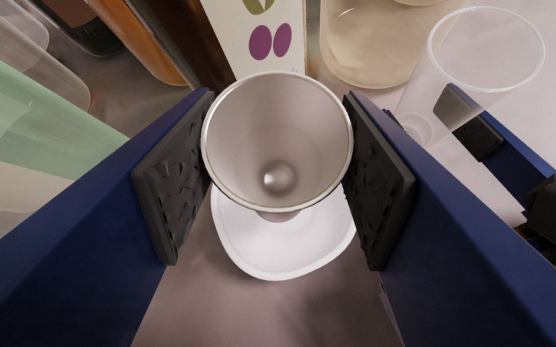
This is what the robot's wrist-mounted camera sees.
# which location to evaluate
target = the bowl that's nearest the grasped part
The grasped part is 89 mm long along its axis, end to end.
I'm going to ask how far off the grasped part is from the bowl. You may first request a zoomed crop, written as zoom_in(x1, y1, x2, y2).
zoom_in(160, 47, 460, 347)
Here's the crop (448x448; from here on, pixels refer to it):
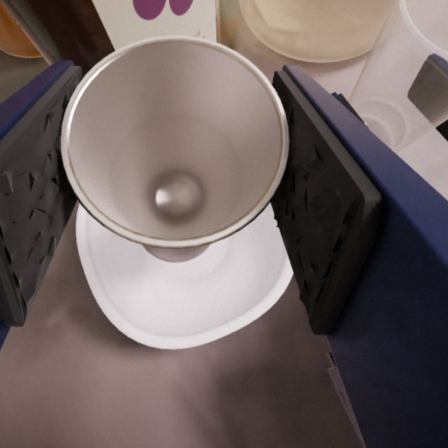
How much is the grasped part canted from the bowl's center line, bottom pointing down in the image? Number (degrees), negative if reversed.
-1.4
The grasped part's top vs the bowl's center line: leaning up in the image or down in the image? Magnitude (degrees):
Down, 1.4 deg
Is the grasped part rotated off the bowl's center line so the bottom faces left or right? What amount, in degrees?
Left, 8.2 deg
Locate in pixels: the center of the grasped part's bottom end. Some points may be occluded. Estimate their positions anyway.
(176, 220)
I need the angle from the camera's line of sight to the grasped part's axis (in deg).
9.9 deg
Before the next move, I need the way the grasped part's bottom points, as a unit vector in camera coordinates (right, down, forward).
[-0.01, 0.26, 0.97]
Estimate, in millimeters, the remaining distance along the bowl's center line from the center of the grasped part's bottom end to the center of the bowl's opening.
Hard to tell when looking along the axis: about 13 to 31 mm. A side view would help.
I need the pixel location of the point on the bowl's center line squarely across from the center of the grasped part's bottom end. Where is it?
(175, 220)
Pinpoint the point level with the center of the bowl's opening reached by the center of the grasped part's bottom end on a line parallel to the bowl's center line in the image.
(182, 228)
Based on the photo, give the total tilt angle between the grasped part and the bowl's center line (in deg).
8.3 deg
